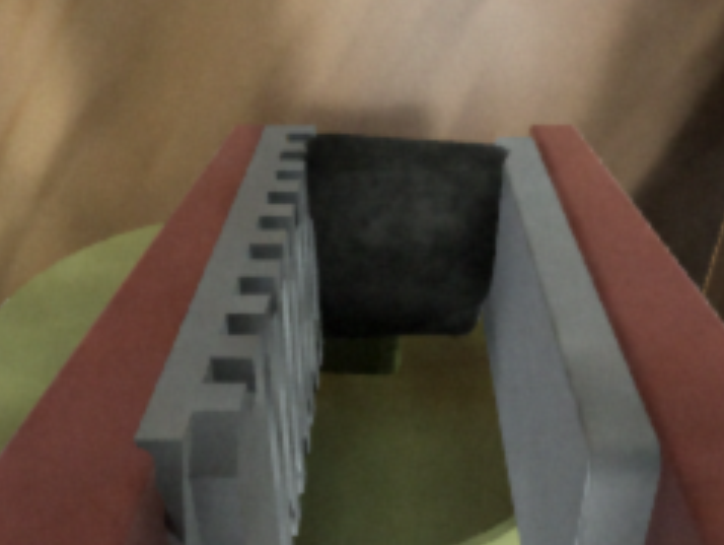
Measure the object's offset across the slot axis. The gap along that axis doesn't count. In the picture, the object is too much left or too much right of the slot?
Too much right

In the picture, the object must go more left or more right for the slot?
More left

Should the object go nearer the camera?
No

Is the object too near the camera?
Yes

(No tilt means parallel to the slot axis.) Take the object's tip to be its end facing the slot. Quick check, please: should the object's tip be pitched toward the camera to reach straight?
Yes

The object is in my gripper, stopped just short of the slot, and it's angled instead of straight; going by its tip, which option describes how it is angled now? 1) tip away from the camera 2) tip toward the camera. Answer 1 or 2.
1
